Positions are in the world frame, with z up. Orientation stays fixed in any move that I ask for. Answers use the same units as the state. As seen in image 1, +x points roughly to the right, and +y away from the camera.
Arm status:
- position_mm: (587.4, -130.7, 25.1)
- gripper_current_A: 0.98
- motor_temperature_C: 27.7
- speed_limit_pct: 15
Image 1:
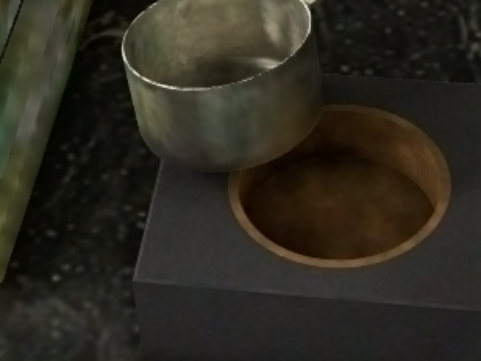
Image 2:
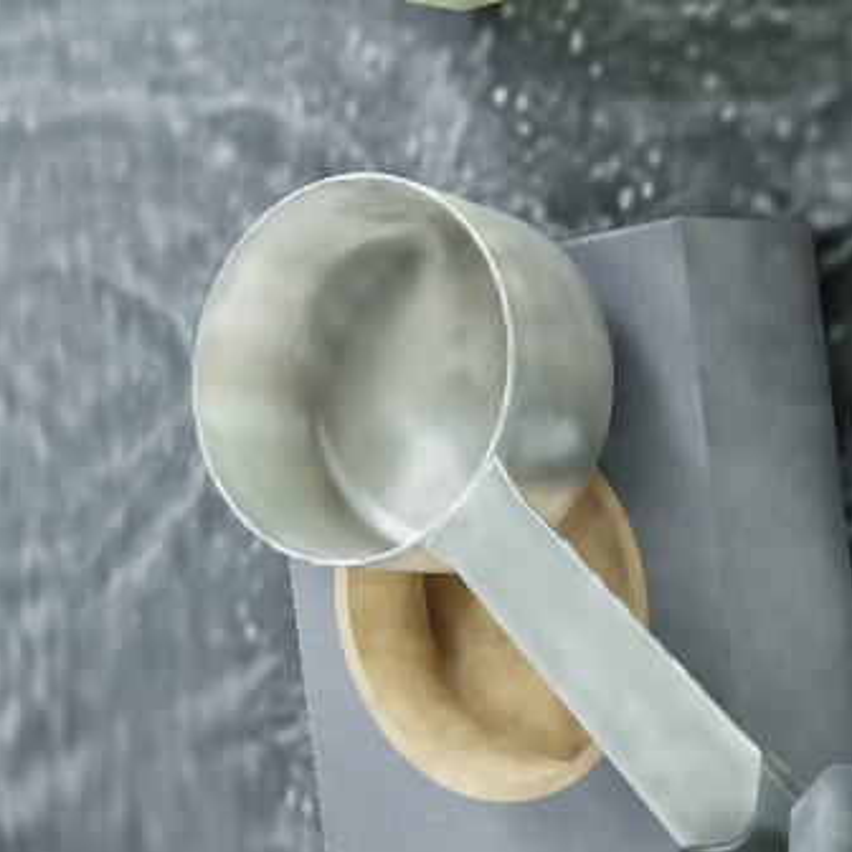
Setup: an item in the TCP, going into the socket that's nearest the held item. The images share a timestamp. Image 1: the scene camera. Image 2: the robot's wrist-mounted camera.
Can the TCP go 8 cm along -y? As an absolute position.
(587.4, -210.7, 25.1)

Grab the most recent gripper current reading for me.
0.98 A
